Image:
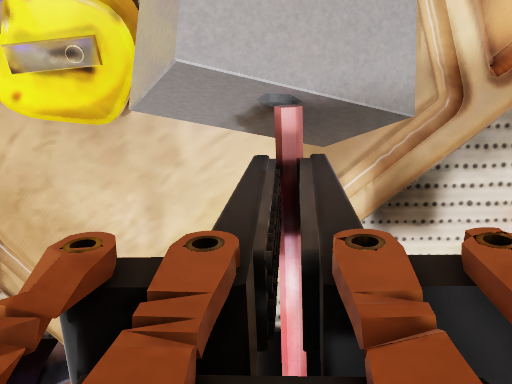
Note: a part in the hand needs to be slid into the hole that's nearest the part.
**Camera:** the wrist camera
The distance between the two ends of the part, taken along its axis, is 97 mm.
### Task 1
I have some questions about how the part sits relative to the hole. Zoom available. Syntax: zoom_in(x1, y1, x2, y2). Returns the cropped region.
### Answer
zoom_in(200, 50, 370, 220)
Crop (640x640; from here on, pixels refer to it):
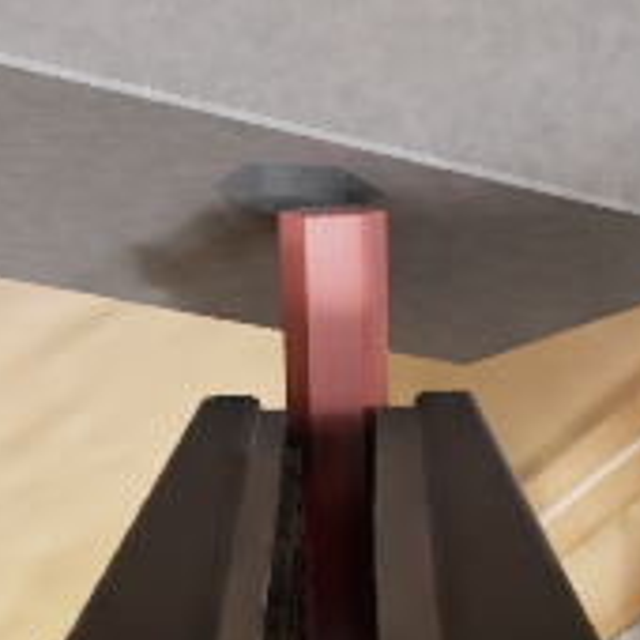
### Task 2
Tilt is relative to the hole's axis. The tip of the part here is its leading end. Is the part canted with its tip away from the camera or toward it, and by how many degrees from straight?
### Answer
Tip toward the camera, 25°
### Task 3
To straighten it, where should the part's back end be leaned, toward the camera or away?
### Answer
It should be leaned toward the camera.
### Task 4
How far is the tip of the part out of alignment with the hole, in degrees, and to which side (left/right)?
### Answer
5 degrees, left
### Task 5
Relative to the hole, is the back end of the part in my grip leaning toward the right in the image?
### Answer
Yes
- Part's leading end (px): [332, 211]
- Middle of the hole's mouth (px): [299, 190]
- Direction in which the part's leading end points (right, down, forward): [-0.04, -0.96, -0.27]
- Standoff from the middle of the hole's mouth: 2.1 mm
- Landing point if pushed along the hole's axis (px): [334, 183]
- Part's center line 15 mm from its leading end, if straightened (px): [320, 415]
